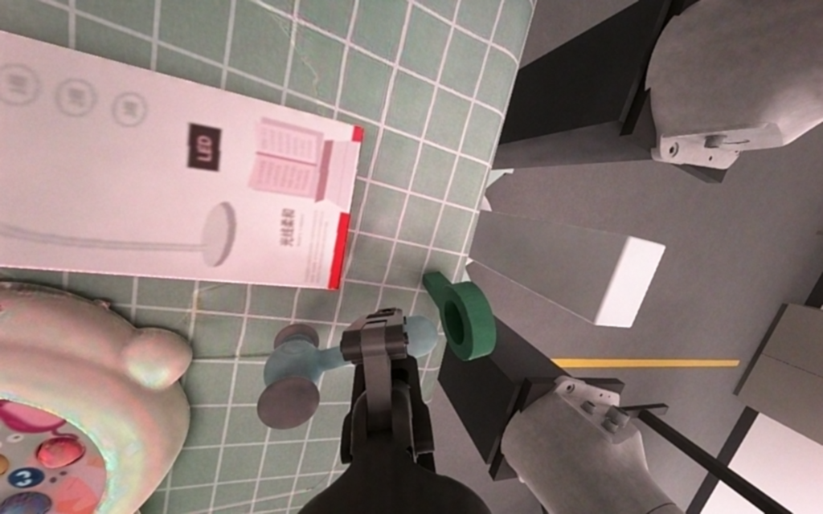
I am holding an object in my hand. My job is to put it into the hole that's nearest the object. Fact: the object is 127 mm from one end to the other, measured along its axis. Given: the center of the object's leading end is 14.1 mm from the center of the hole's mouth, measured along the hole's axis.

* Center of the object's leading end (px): (436, 330)
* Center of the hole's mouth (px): (453, 322)
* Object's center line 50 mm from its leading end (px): (376, 345)
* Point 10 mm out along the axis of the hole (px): (442, 324)
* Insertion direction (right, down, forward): [0.95, -0.16, 0.27]
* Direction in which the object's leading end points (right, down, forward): [0.95, -0.16, 0.28]
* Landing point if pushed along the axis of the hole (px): (452, 326)
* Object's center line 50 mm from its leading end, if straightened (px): (376, 345)
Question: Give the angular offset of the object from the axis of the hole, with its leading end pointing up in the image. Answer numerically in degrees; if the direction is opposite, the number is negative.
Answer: 0
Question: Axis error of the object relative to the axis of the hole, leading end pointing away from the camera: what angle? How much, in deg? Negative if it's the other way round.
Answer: 1
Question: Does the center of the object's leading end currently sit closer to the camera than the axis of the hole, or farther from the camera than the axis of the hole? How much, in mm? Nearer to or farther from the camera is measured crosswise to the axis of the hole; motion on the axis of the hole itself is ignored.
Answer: Farther, 4.6 mm
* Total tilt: 1°
